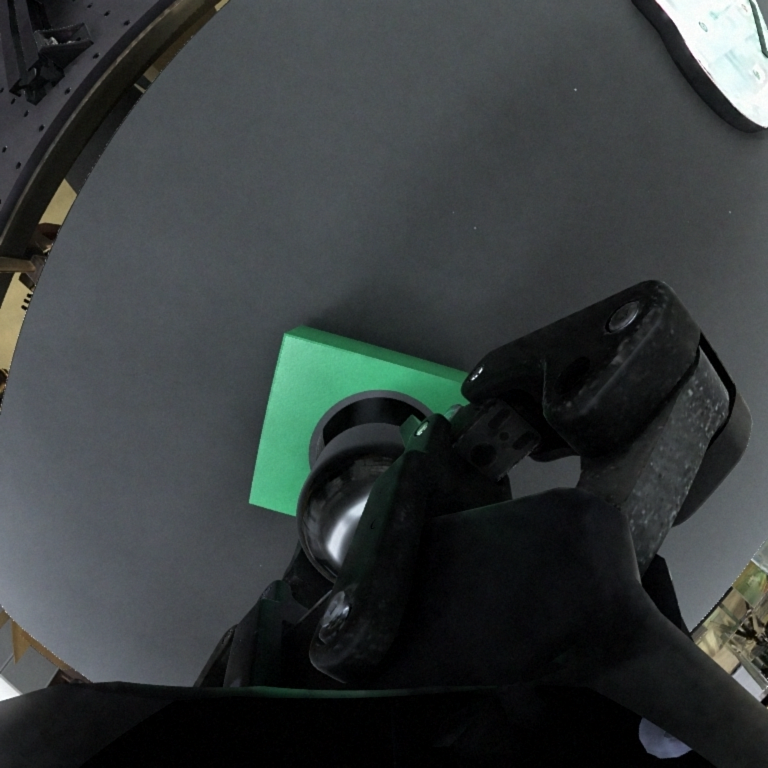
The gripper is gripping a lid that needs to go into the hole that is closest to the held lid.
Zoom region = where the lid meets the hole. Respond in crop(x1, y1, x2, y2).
crop(250, 310, 490, 550)
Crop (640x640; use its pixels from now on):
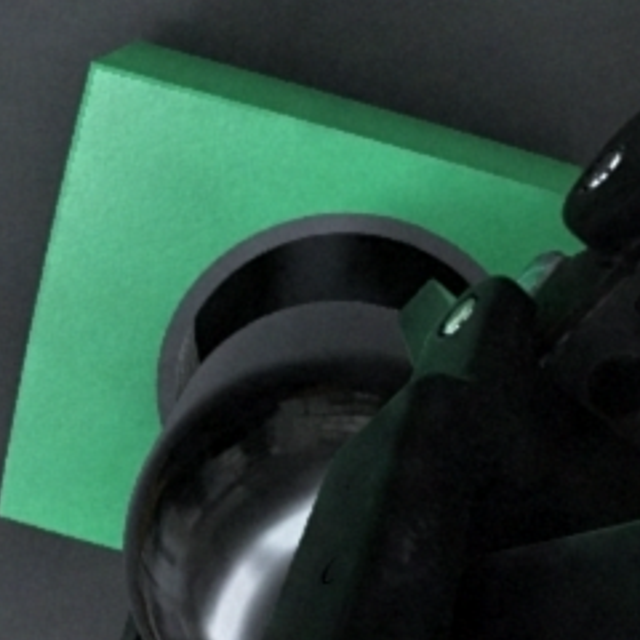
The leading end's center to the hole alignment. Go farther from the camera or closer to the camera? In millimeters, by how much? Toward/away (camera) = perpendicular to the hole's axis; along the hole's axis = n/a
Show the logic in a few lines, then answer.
Leading end at (338, 472), hole at (344, 395)
Gap along the axis ≈ 10.9 mm
Pushed straight in, it lands at (336, 440)
Its miss has a component of 44.3 px farther from the camera
Scale that way ≈ 5.63 px/mm
Offset = 44.3 / 5.63 = 7.9 mm
So: Closer, 7.9 mm
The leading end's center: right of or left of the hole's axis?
Left
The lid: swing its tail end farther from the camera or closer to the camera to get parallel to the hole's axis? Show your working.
If it were straight, the lid would be seen about 28° from end-on
It's seen about 18° from end-on
Its tail end leans 28 - 18 = 10° closer to the camera, so its leading end points farther from the camera
So: Farther
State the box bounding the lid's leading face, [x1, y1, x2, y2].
[165, 301, 511, 626]
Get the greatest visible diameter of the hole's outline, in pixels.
335 px
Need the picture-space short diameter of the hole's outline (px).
304 px
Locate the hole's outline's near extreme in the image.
(330, 233)
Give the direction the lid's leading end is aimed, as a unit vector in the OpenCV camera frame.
[-0.02, -0.05, 1.00]
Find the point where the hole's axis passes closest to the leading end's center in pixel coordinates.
(347, 424)
